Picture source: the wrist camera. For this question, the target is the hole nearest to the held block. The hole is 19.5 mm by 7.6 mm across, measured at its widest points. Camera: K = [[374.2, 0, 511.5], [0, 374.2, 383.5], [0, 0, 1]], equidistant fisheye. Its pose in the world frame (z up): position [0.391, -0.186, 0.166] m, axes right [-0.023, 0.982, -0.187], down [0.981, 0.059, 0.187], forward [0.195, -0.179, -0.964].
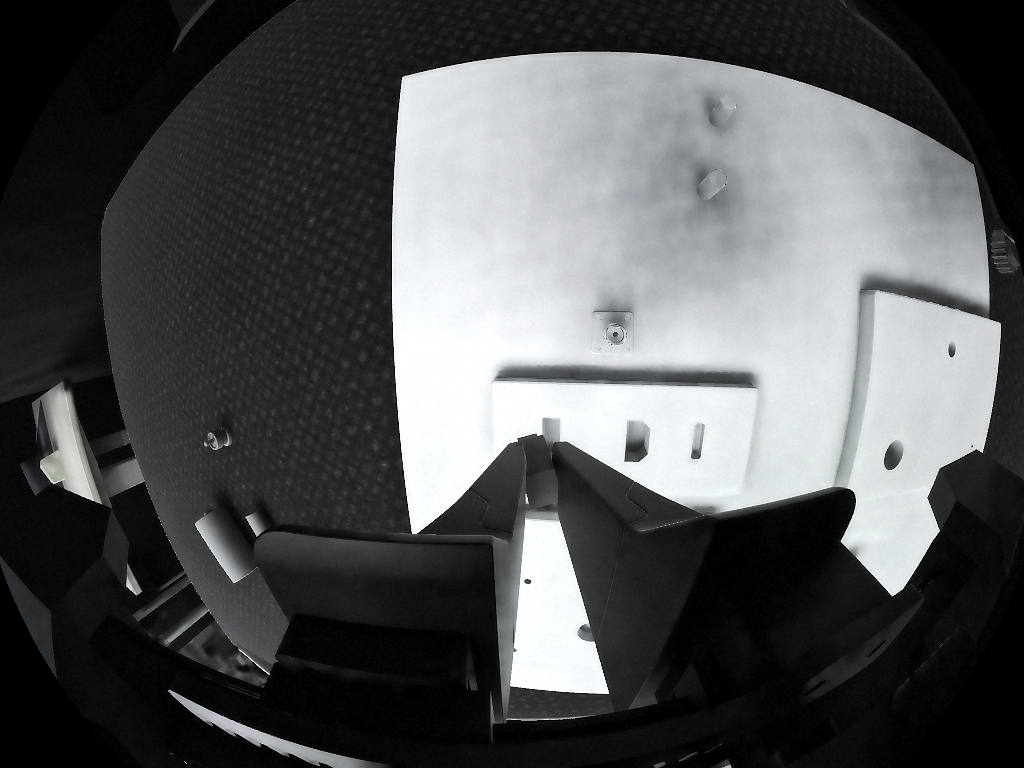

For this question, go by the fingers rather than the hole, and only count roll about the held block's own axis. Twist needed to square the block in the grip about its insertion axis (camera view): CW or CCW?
CW
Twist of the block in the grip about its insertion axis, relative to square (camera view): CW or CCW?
CCW
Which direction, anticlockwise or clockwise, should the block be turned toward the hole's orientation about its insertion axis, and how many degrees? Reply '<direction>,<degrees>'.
clockwise,15
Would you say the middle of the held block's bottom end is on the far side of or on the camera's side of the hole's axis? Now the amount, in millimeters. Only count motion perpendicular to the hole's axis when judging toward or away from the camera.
4 mm to the camera's side
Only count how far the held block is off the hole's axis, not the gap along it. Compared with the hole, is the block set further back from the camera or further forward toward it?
Further forward
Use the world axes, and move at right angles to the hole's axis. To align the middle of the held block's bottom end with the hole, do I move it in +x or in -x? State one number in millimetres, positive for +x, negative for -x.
+5
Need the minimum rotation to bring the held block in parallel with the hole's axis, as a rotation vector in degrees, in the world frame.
[13, 6, 0]
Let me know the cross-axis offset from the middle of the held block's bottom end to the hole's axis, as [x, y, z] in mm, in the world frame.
[4.6, 2.9, 0.0]
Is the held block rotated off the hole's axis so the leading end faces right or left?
Left
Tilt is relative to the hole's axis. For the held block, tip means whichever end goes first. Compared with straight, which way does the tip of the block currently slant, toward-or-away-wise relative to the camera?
Away from the camera
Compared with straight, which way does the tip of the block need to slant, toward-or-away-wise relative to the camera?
Toward the camera
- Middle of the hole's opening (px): x=551, y=439
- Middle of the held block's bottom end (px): x=533, y=461
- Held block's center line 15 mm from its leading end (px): x=538, y=476
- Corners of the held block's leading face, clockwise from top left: x=517, y=438, x=536, y=433, x=549, y=483, x=530, y=488
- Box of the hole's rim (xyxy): [541, 417, 560, 461]
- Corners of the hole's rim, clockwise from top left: x=542, y=417, x=560, y=418, x=559, y=461, x=541, y=460
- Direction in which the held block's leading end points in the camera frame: [-0.04, -0.09, 1.00]
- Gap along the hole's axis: 36 mm
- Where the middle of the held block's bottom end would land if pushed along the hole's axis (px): x=544, y=428
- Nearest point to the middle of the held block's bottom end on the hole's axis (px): x=541, y=474
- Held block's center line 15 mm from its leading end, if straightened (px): x=526, y=480
